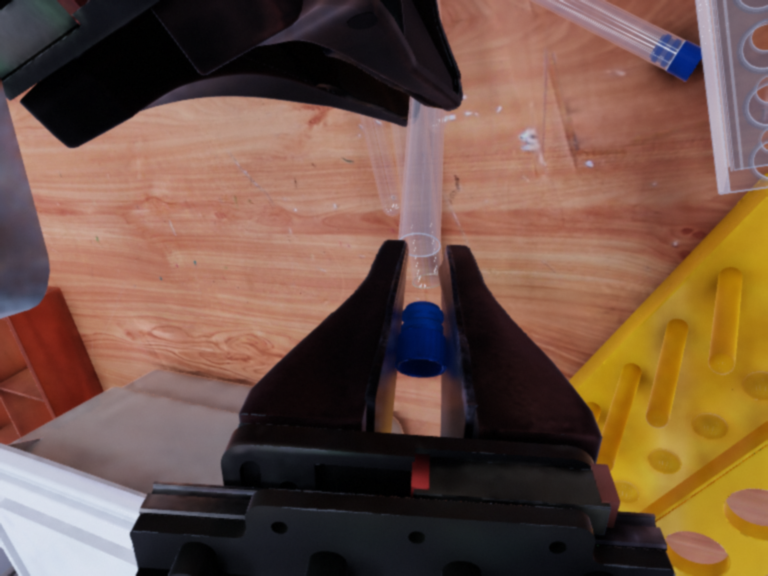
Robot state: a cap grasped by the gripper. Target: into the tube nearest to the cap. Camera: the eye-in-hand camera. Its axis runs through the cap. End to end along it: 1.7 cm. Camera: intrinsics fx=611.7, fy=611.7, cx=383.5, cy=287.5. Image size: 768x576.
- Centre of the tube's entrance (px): [419, 245]
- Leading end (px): [422, 309]
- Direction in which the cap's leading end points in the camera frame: [0.07, -0.87, 0.49]
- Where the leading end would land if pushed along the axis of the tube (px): [426, 245]
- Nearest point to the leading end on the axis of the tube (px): [415, 309]
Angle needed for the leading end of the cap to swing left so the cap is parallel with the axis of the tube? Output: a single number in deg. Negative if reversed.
-0.6
